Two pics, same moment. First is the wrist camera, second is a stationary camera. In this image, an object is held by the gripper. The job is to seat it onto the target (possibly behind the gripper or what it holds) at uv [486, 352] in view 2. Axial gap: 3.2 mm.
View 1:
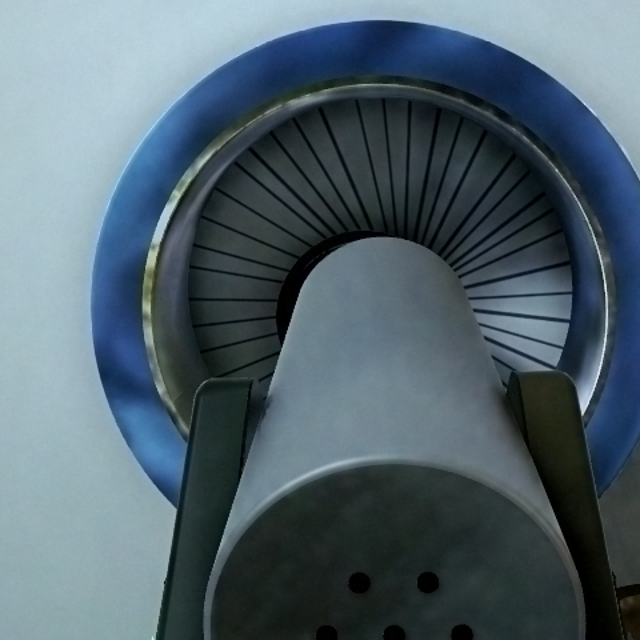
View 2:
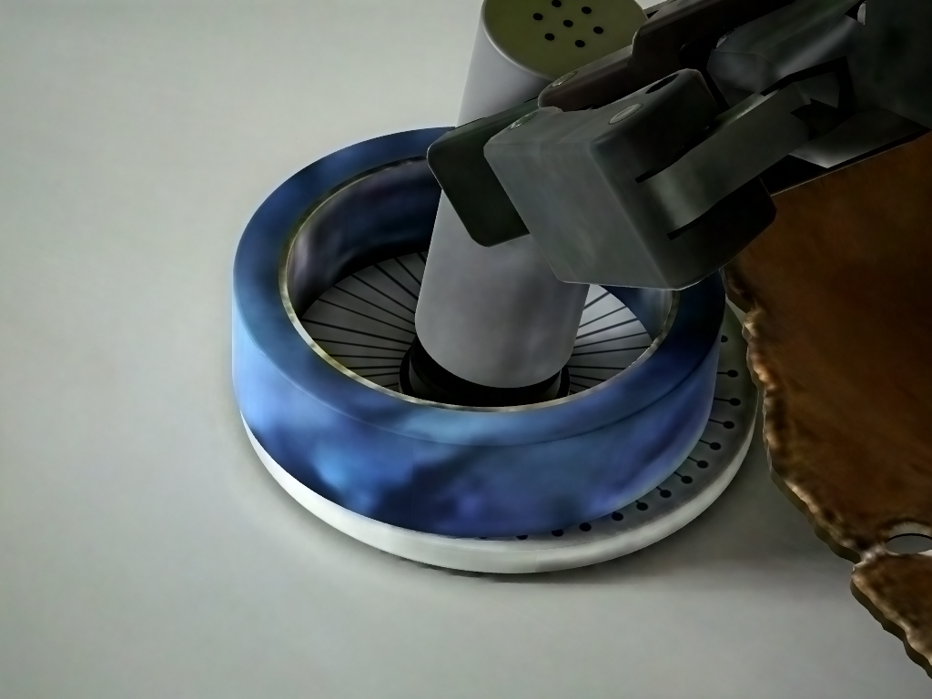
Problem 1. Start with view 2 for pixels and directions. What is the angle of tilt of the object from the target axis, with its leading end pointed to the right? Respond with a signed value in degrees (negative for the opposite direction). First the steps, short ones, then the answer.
Leading end at (494, 328)
50 mm back along its center line: (540, 140)
If it were straight, that would be at (509, 125)
The difference has a component of 31.9 px to the right
At about 5.43 px/mm, that's 31.9 / 5.43 = 5.9 mm
Its back end leans asin(5.9 / 50) = 7° that way, so its leading end points to the left
So: -7

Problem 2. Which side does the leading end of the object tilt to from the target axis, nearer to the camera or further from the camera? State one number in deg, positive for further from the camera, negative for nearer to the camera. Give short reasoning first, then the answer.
Leading end at (494, 328)
50 mm back along its center line: (540, 140)
If it were straight, that would be at (509, 125)
The difference has a component of 10.7 px nearer to the camera
At about 3.34 px/mm, that's 10.7 / 3.34 = 3.2 mm
Its back end leans asin(3.2 / 50) = 4° that way, so its leading end points further from the camera
So: +4

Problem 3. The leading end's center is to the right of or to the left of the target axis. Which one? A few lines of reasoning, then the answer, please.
Leading end at (494, 328), target at (486, 352)
Gap along the axis ≈ 3.2 mm
Pushed straight on, it lands at (493, 340)
Its miss has a component of 6.7 px to the right
Scale that way ≈ 5.14 px/mm
Offset = 6.7 / 5.14 = 1.3 mm
So: Right

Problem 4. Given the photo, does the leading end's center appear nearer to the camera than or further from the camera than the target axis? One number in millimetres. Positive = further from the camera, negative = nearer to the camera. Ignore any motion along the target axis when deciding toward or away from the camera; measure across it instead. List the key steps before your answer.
Leading end at (494, 328), target at (486, 352)
Gap along the axis ≈ 3.2 mm
Pushed straight on, it lands at (493, 340)
Its miss has a component of 11.9 px further from the camera
Scale that way ≈ 3.41 px/mm
Offset = 11.9 / 3.41 = 3.5 mm
So: +3.5
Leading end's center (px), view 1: (382, 323)
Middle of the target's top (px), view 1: (362, 325)
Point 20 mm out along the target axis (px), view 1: (359, 350)
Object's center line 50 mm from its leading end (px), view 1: (387, 462)
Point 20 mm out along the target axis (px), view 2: (491, 273)
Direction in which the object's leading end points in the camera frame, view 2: [-0.16, 0.69, 0.71]
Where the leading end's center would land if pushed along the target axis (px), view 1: (382, 319)
